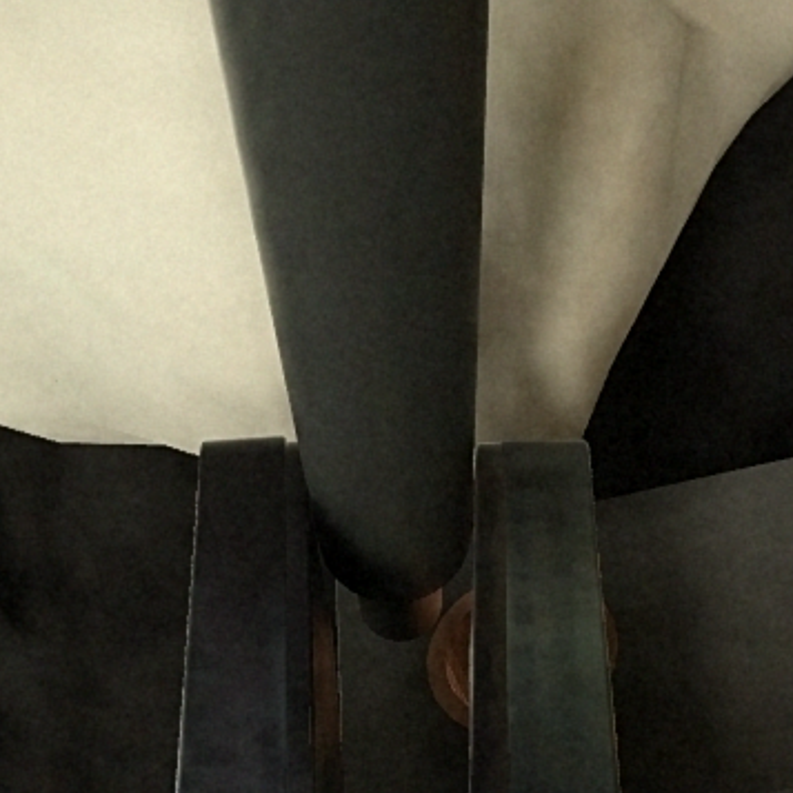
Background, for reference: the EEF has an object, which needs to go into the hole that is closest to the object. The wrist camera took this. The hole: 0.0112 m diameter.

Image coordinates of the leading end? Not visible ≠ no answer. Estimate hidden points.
(400, 602)

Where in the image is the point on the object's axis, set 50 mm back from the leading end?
(364, 174)

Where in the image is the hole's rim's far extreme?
(491, 595)

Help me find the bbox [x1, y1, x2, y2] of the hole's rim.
[445, 587, 598, 720]

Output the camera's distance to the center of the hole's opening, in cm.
10.7 cm

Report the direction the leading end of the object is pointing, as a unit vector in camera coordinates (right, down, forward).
[0.08, 0.42, 0.90]

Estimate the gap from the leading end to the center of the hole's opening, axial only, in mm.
4.0 mm

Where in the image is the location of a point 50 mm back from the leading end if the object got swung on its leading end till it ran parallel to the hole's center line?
(102, 36)

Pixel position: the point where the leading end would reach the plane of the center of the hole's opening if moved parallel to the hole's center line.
(415, 631)

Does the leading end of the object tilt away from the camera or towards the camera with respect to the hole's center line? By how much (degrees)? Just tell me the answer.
Away, 17.6°

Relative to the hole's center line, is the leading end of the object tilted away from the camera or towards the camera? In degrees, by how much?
Away, 17.6°

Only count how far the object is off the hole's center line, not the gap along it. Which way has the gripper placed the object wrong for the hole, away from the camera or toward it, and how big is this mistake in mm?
Away from the camera, 5.6 mm.

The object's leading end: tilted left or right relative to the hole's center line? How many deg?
Left, 9.0°
